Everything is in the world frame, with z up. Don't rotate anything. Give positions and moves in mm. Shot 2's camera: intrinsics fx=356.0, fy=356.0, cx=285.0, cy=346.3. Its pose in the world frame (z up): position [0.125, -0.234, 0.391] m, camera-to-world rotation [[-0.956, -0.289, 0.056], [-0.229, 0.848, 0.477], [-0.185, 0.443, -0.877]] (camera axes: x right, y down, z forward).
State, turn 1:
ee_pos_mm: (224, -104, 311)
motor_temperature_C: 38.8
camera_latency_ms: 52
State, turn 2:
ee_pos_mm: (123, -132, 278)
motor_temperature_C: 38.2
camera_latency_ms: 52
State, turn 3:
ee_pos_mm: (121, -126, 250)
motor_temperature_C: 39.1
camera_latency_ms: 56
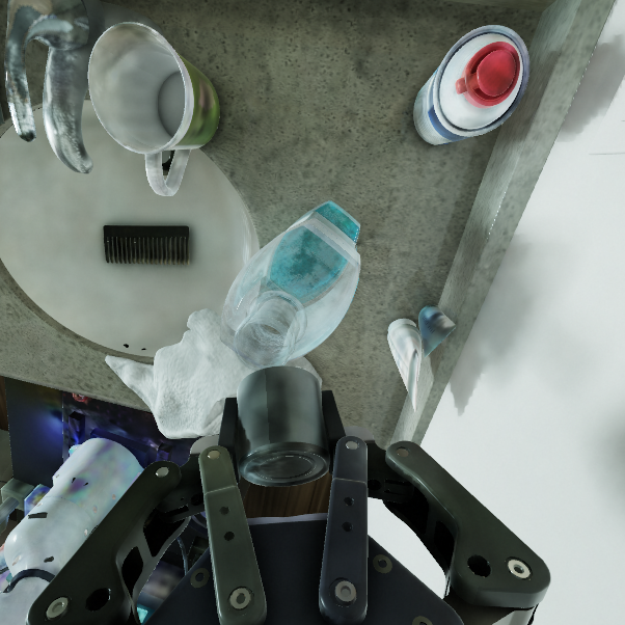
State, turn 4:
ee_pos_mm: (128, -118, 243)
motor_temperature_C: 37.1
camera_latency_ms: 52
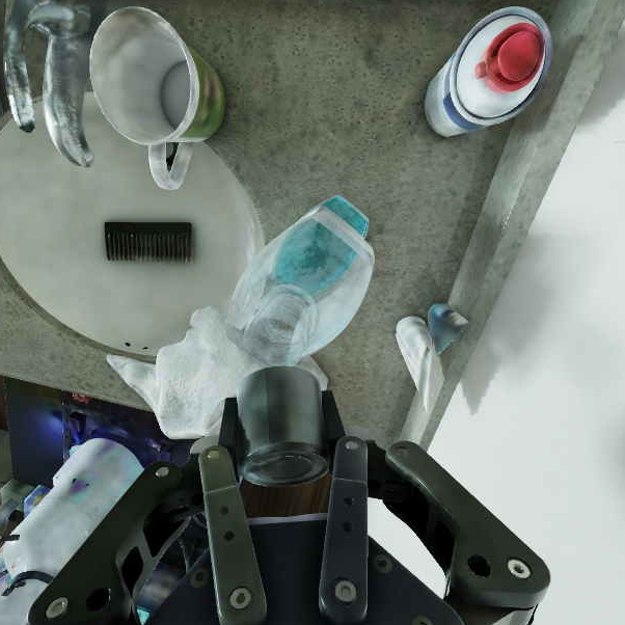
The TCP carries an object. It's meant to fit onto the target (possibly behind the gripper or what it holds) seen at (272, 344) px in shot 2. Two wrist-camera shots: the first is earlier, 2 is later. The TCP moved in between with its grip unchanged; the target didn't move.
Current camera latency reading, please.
52 ms

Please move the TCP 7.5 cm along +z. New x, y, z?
(128, -118, 318)

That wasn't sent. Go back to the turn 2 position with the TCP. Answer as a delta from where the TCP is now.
(-5, -14, 35)
